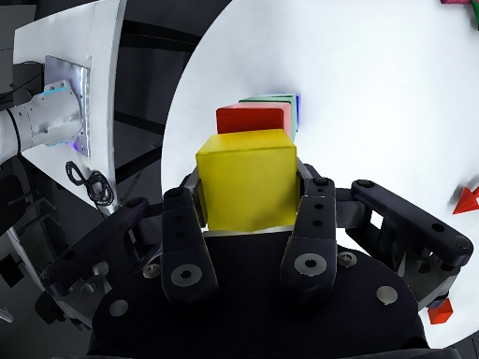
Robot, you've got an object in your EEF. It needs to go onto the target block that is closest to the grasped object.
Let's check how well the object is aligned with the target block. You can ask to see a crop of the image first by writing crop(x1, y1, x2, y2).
crop(160, 60, 330, 230)
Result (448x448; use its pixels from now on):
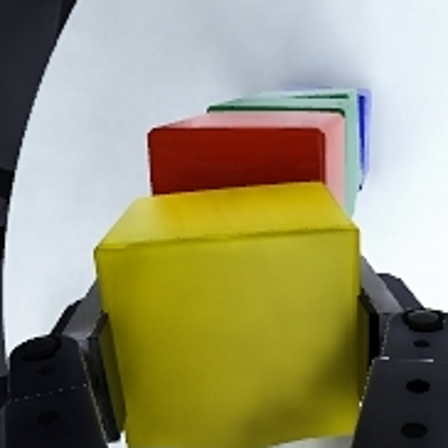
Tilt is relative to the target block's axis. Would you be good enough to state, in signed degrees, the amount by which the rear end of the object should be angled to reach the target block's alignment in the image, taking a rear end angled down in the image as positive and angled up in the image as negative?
+3°
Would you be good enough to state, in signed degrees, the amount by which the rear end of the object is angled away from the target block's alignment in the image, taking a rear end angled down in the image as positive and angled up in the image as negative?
-3°
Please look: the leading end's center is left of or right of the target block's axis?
Right
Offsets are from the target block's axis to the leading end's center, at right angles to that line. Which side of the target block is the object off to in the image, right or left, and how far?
Right, 3.4 mm
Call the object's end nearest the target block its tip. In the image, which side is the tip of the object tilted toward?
Left
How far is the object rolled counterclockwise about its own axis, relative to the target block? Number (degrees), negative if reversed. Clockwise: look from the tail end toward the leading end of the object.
+3
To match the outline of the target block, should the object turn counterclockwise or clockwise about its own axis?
Clockwise
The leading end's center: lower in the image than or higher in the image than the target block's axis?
Lower
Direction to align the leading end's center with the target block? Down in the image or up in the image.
Up
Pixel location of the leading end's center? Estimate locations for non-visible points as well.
(235, 278)
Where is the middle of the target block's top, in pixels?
(234, 215)
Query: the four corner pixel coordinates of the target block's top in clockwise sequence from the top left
(144, 129), (324, 128), (322, 305), (157, 291)
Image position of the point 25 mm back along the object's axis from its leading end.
(237, 313)
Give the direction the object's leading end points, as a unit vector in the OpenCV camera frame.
[0.03, -0.38, 0.92]
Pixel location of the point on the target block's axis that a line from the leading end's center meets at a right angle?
(224, 224)
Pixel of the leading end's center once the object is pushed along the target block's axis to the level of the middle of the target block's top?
(244, 267)
